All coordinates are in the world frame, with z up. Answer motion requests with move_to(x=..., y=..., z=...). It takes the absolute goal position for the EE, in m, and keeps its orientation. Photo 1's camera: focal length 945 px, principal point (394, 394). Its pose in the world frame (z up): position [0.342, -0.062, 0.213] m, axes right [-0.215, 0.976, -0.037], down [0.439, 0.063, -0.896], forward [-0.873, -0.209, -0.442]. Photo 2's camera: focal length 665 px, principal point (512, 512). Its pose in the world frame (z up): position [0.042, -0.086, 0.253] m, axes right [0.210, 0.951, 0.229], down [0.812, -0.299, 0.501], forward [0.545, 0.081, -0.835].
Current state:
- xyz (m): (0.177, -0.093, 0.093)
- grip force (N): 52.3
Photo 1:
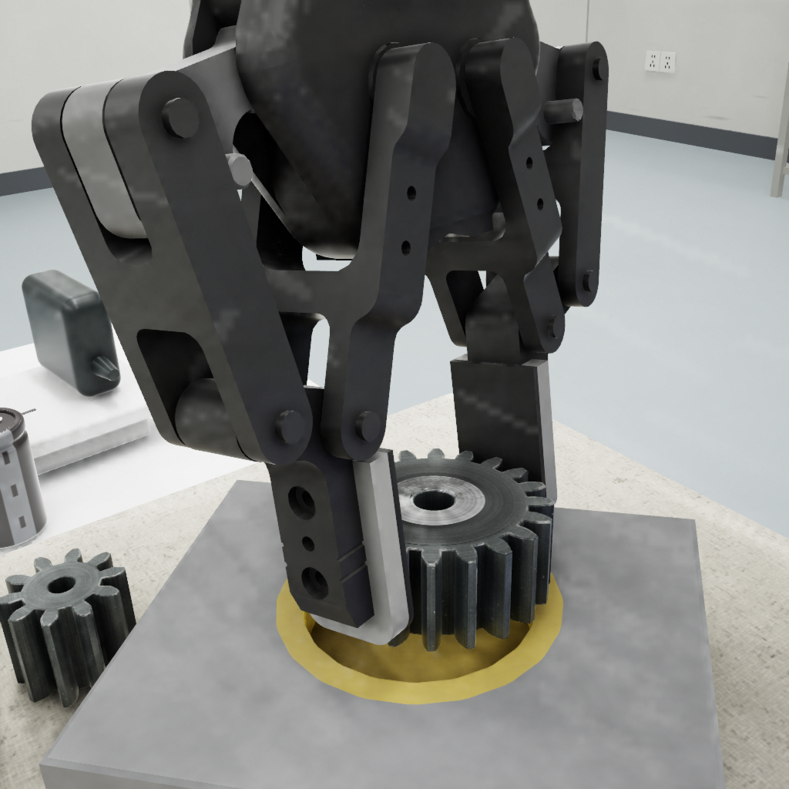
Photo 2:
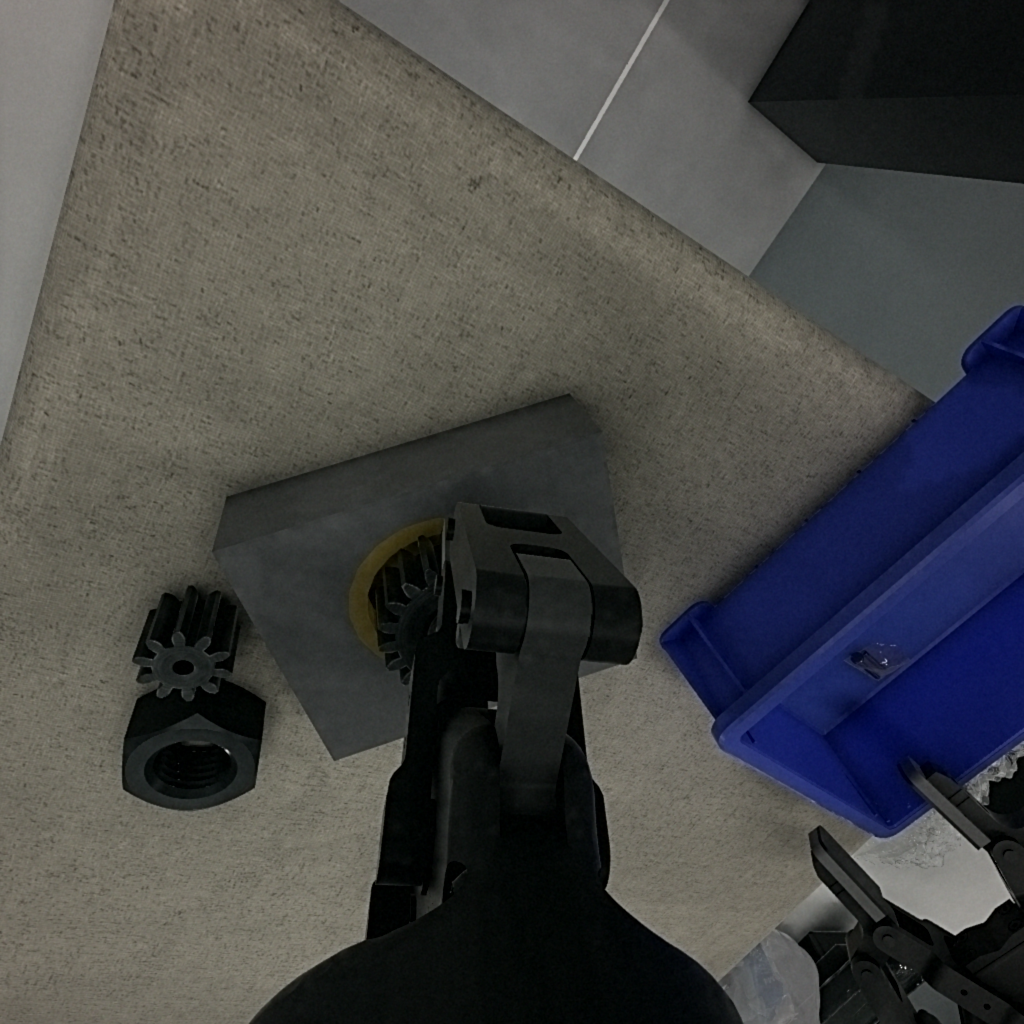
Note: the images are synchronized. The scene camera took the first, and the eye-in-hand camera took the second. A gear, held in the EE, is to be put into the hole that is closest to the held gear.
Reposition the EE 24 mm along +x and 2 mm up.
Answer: move_to(x=0.201, y=-0.093, z=0.095)
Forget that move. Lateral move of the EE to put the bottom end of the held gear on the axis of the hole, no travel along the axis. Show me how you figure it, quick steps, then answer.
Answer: Now at (0.177, -0.093, 0.093)
Move by (0.003, -0.003, 0.000)
x: 0.177 + 0.003 = 0.180
y: -0.093 - 0.003 = -0.096
z: 0.093 + 0.000 = 0.093
=> move_to(x=0.180, y=-0.096, z=0.093)
